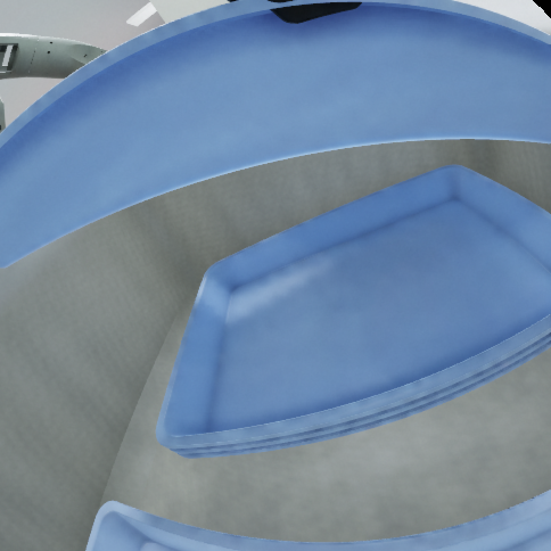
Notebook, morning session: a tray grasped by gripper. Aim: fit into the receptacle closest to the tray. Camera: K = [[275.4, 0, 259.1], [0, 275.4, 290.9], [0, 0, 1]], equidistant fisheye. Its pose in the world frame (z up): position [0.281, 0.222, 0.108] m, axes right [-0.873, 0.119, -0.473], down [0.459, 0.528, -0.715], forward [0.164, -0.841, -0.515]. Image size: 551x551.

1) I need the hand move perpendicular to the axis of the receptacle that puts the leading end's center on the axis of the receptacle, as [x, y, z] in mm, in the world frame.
[-4.6, -7.0, 0.0]
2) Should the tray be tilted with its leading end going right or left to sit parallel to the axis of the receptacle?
Right
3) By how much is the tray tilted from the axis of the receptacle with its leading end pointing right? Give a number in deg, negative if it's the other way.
-13
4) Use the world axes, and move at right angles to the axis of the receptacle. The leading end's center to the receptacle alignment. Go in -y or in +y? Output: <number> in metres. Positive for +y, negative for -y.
-0.0070
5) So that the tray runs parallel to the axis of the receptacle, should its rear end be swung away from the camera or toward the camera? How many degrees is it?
10 degrees toward
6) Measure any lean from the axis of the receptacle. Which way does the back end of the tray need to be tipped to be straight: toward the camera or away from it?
The back end needs to be tipped toward the camera.
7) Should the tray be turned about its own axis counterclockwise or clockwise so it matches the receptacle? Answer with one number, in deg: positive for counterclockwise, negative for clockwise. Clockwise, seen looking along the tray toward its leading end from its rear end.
-4
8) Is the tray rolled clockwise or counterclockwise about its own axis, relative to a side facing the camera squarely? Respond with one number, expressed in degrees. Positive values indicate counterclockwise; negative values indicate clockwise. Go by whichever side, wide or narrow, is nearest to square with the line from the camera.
+8
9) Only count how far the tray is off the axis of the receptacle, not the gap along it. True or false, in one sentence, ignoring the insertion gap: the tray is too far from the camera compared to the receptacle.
False, it is not too far from the camera.
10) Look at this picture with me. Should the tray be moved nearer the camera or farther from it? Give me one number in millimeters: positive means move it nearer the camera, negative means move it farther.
-7.9 mm
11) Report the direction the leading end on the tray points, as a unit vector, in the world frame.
[0.25, 0.11, -0.96]
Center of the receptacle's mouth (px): (359, 262)
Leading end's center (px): (307, 152)
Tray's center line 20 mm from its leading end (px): (298, 115)
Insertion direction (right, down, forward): [0.47, 0.71, 0.52]
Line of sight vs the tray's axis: 90 degrees
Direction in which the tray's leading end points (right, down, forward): [0.25, 0.86, 0.44]
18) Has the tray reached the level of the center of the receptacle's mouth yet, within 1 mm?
No
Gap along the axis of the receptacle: 0.0804 m
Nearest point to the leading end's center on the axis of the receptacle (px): (311, 147)
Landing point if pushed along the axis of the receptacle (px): (357, 270)
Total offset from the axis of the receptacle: 0.0084 m
